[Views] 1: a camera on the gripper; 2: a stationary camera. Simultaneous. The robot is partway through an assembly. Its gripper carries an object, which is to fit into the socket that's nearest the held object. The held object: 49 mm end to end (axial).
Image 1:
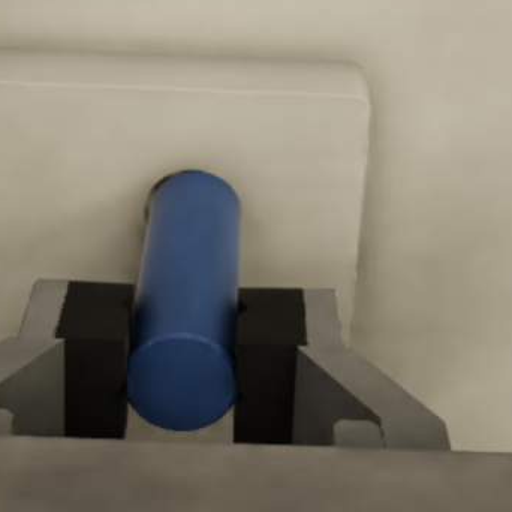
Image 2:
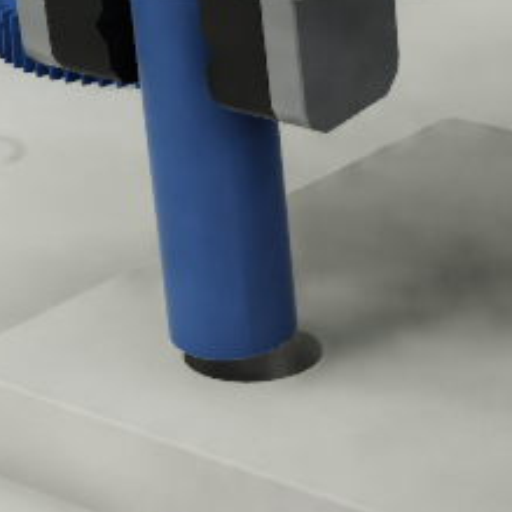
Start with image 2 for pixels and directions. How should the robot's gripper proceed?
Swing the object's back end 3° right and 4° away from the camera, pivoting on its leading end. Move the object 2.3 mm right and 1.5 mm away from the camera. Then guide it straight in.
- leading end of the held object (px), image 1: (196, 211)
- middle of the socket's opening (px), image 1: (192, 212)
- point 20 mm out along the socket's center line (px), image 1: (187, 281)
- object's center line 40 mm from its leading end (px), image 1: (184, 345)
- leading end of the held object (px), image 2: (233, 331)
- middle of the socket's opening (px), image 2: (253, 351)
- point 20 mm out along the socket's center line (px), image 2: (246, 202)
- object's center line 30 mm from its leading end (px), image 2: (209, 110)
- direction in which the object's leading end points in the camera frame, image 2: [0.11, 0.88, 0.46]
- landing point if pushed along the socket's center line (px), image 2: (234, 357)
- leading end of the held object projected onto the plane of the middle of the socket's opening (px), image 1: (196, 200)
